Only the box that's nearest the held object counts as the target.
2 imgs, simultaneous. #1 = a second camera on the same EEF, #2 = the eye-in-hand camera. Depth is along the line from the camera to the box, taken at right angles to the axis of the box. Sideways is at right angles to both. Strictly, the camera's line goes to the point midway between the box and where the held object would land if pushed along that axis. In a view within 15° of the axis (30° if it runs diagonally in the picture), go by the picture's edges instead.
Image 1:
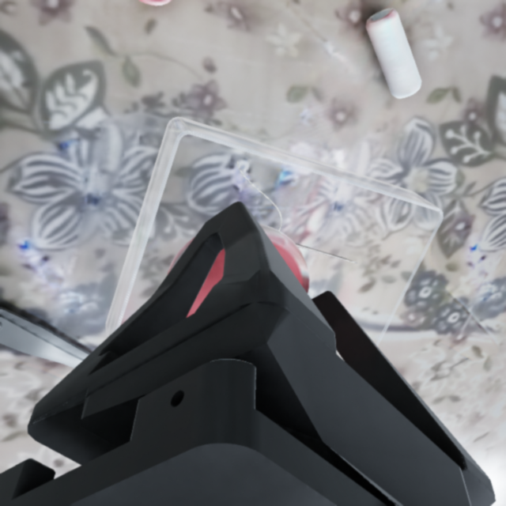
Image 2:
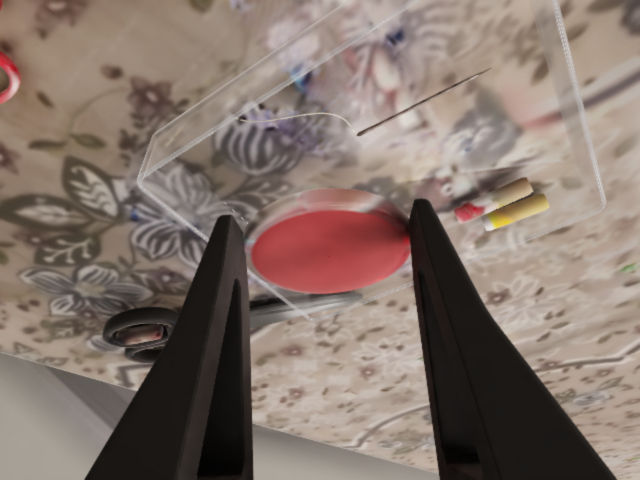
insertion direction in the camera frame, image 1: [-0.27, -0.43, 0.86]
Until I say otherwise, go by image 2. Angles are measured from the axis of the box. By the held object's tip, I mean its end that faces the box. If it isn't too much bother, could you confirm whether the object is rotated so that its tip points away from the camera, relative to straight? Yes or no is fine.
No
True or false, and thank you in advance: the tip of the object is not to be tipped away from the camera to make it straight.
False
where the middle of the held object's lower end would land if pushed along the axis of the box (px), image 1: [233, 274]
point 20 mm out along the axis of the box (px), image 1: [300, 313]
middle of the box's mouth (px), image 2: [383, 196]
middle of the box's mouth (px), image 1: [281, 283]
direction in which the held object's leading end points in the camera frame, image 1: [-0.16, -0.53, 0.83]
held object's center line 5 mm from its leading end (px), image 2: [328, 254]
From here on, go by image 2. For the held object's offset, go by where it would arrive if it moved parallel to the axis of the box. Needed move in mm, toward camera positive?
8.1 mm
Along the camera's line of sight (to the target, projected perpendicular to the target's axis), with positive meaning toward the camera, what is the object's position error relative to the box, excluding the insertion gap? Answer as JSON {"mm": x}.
{"mm": -8.1}
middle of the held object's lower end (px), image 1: [237, 282]
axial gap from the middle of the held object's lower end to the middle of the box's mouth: 5.9 mm
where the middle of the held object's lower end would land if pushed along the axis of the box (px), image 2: [326, 224]
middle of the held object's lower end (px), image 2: [327, 239]
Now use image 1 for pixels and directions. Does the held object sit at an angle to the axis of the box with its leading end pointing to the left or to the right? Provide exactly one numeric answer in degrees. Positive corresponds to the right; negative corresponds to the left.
+8.7
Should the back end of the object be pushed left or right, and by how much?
Right, 8.7°
